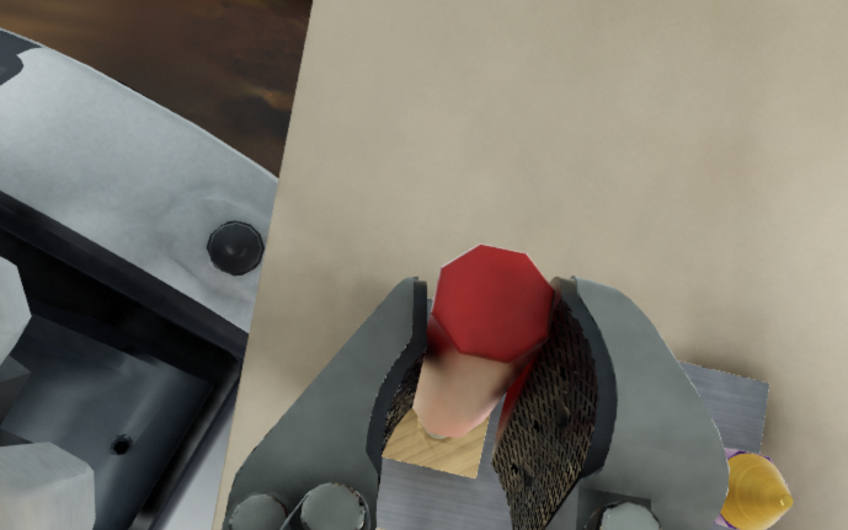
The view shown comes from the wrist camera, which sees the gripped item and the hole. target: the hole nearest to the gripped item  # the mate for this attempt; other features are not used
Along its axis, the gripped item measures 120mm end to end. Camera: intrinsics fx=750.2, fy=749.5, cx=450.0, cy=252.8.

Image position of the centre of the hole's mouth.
[439, 417]
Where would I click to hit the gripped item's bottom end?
[438, 424]
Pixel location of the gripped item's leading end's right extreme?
[453, 424]
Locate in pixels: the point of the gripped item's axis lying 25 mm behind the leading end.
[445, 410]
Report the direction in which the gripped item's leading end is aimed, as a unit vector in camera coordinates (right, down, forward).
[-0.08, 0.37, 0.93]
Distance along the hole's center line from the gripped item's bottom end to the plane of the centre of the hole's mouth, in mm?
Hard to tell when looking along the axis: about 0 to 22 mm. A side view would help.
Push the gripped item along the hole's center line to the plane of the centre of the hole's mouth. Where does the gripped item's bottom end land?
[437, 424]
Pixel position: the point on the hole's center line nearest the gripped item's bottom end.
[440, 418]
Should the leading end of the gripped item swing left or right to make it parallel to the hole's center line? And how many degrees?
1° left
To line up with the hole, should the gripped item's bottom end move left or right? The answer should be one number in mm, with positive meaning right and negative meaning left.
0.6
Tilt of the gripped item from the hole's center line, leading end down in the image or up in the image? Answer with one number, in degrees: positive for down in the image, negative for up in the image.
10
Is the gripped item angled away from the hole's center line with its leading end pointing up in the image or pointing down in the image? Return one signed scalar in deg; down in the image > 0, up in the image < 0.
10
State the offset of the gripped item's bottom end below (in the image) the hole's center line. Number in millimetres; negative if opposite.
1.9
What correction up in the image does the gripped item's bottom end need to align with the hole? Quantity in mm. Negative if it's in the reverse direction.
1.9
